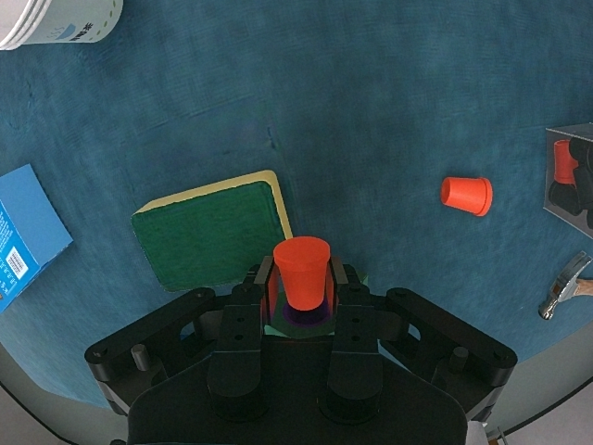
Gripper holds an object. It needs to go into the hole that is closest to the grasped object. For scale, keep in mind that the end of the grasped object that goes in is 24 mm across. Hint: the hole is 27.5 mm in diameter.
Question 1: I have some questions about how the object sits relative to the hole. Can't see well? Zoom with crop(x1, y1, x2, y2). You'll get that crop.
crop(240, 200, 410, 370)
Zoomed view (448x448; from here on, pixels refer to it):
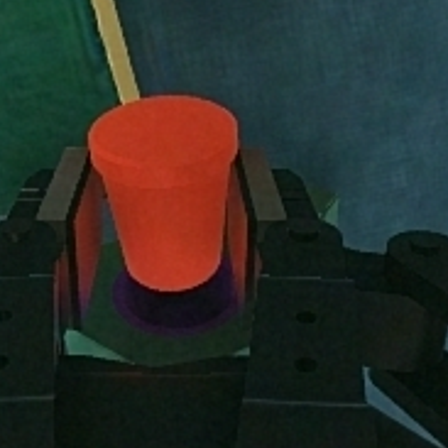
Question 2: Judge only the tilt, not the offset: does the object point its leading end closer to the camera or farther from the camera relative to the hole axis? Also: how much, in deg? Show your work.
If it were straight, the object would be seen about 50° from end-on
It's seen about 52° from end-on
Its back end leans 52 - 50 = 2° farther from the camera, so its leading end points closer to the camera
So: closer, 2 degrees
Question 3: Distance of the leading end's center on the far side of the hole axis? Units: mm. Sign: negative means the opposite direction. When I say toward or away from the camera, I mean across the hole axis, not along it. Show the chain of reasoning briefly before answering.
Leading end at (173, 262), hole at (179, 288)
Gap along the axis ≈ 17.9 mm
Pushed straight in, it lands at (178, 320)
Its miss has a component of 31.5 px closer to the camera
Scale that way ≈ 2.83 px/mm
Offset = 31.5 / 2.83 = 11.1 mm
So: -11.1
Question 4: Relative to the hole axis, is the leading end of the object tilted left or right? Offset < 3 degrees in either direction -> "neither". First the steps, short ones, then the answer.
Leading end at (173, 262)
30 mm back along its center line: (163, 143)
If it were straight, that would be at (163, 146)
The difference has a component of 0.3 px right
At about 5.08 px/mm, that's 0.3 / 5.08 = 0.1 mm
Its back end leans asin(0.1 / 30) = 0° that way
So: neither
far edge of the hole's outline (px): (176, 253)
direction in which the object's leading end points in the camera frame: [0.08, 0.92, 0.38]
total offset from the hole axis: 11.2 mm
